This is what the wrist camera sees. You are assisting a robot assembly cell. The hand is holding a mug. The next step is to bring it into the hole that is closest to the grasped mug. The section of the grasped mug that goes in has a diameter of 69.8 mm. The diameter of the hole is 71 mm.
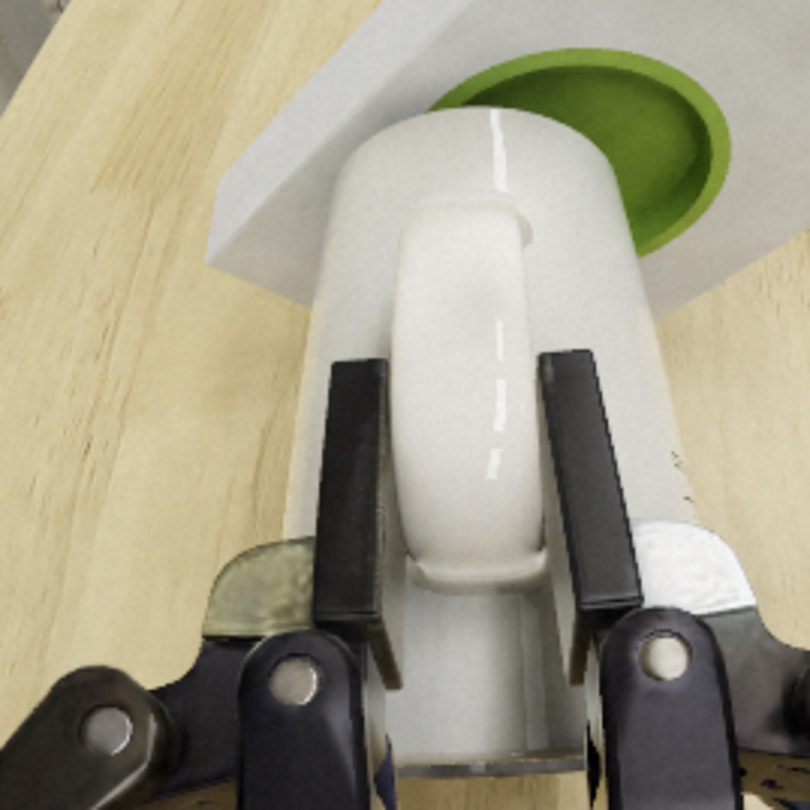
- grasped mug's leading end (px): [475, 201]
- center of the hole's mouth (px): [567, 178]
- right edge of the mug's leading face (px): [616, 188]
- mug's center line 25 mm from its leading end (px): [478, 289]
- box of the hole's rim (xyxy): [419, 65, 711, 266]
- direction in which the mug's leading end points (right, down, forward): [-0.06, -0.80, 0.60]
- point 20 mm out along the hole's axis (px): [577, 244]
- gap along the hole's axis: 2.2 mm
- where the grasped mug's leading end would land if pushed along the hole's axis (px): [474, 195]
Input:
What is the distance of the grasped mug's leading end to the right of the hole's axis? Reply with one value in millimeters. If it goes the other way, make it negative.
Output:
-22.5
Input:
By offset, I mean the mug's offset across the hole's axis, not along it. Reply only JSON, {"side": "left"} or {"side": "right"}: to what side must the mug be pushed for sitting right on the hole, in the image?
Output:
{"side": "right"}
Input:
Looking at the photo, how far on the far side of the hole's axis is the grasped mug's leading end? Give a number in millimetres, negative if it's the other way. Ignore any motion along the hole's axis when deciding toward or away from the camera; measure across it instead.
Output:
2.3
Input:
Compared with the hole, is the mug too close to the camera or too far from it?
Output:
Too far
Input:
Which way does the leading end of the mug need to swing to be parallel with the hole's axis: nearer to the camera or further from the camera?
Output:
further
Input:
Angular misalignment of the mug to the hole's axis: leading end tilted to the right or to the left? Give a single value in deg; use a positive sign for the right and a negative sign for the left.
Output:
1.4
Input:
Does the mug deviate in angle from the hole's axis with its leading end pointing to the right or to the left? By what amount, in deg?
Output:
right, 1.4°
